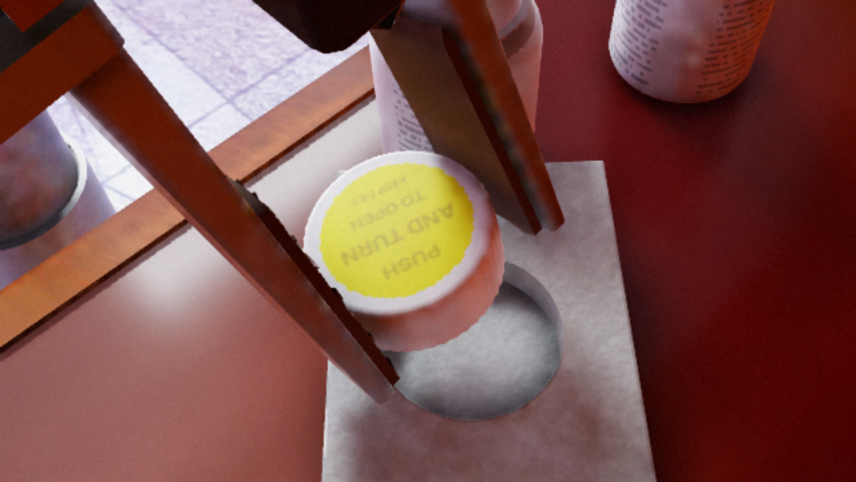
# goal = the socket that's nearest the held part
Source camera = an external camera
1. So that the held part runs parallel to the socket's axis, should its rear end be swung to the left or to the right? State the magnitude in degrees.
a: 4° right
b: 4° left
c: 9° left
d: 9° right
d
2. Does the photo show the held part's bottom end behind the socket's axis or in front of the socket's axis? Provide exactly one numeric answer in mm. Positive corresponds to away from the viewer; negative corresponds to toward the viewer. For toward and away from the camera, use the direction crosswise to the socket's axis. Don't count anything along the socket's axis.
6.2
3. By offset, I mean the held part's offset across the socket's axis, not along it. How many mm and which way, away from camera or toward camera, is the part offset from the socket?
6.2 mm away from the camera.
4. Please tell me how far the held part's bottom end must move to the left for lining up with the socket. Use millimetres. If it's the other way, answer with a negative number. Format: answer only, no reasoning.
-11.0
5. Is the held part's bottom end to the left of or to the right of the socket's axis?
Left
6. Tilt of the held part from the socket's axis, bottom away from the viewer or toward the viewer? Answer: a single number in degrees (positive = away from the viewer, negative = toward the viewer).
3
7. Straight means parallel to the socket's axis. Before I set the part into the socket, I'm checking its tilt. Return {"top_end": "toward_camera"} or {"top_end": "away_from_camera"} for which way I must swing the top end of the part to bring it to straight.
{"top_end": "away_from_camera"}
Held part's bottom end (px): [412, 266]
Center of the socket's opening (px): [469, 332]
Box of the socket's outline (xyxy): [376, 254, 563, 419]
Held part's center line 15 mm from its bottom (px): [395, 227]
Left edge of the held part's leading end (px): [323, 278]
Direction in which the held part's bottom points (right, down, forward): [0.20, 0.51, 0.84]
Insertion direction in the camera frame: [0.04, 0.56, 0.82]
